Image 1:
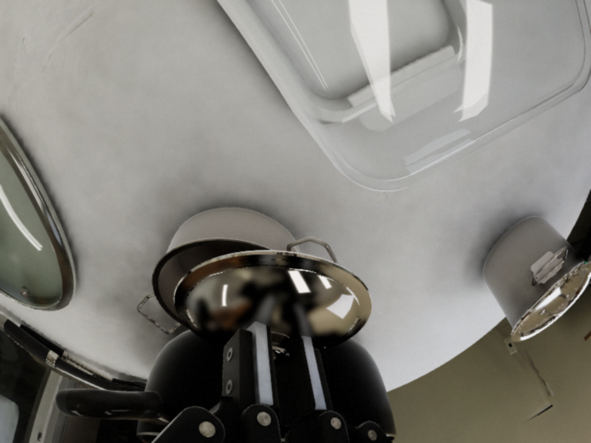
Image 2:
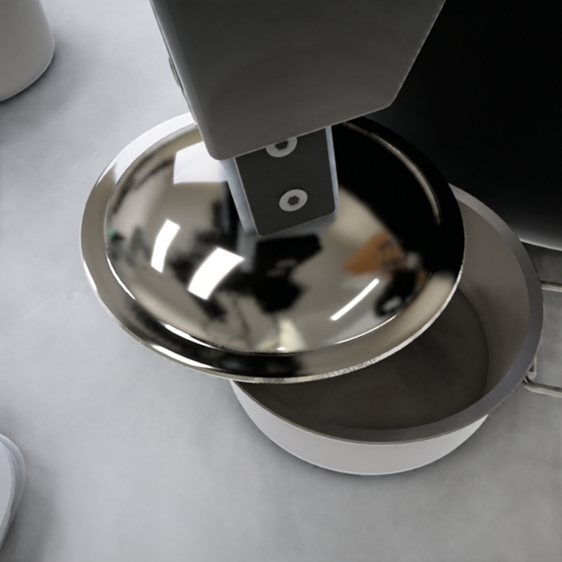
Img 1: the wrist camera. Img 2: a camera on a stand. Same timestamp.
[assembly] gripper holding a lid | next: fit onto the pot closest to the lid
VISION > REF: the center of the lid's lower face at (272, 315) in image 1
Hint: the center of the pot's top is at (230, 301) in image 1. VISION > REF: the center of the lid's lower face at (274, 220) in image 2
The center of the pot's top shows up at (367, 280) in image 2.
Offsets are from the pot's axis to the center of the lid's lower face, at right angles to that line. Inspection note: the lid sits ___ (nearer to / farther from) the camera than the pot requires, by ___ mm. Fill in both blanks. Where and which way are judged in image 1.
Nearer to, 13 mm
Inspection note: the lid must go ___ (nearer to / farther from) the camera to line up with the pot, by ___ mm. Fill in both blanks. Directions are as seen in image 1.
Farther from, 13 mm
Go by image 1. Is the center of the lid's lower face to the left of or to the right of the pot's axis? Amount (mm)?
Right, 23 mm
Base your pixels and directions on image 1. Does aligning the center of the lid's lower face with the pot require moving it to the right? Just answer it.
No
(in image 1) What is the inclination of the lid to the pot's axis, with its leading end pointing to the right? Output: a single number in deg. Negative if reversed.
1
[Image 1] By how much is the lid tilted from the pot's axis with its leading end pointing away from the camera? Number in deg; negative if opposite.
-4
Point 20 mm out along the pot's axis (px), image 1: (226, 331)
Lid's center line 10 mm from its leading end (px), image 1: (272, 333)
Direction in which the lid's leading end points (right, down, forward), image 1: [-0.03, -0.64, 0.77]
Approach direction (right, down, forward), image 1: [-0.06, -0.58, 0.81]
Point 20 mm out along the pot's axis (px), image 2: (373, 231)
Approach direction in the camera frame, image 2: [0.05, 0.59, 0.80]
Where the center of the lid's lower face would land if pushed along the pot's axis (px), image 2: (277, 258)
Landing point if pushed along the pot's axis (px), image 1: (272, 290)
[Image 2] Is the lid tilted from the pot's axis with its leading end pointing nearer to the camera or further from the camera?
Nearer
